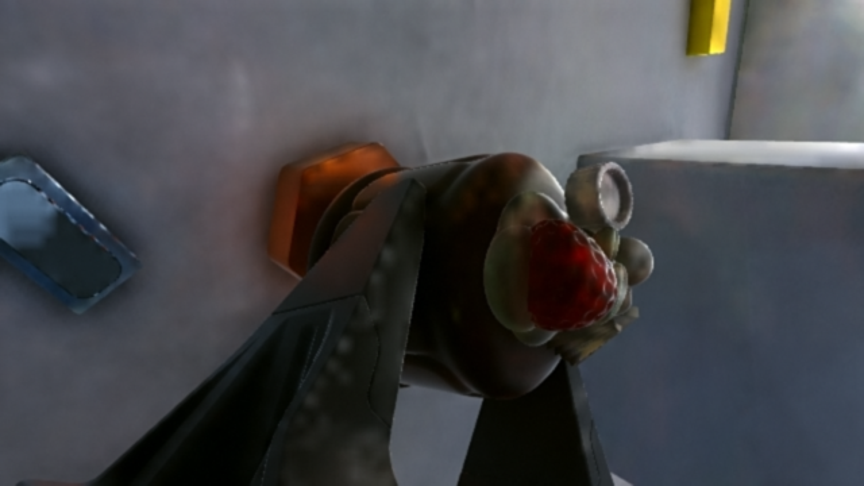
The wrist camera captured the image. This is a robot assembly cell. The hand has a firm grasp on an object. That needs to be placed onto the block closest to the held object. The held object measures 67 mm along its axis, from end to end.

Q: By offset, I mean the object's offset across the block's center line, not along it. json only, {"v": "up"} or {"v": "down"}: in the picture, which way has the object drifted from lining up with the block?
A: {"v": "down"}
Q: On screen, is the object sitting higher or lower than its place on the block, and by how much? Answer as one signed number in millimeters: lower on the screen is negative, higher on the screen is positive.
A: -9.4 mm
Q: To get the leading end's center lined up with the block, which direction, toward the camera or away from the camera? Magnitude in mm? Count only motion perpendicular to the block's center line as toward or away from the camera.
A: toward, 8.6 mm
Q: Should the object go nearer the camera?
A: Yes
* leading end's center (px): [404, 274]
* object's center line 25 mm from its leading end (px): [468, 273]
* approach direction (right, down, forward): [-0.67, -0.19, 0.72]
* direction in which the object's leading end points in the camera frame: [-0.69, 0.06, 0.72]
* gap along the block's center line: 14.4 mm
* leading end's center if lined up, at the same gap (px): [393, 236]
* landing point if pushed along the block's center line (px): [376, 263]
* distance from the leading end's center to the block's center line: 12.8 mm
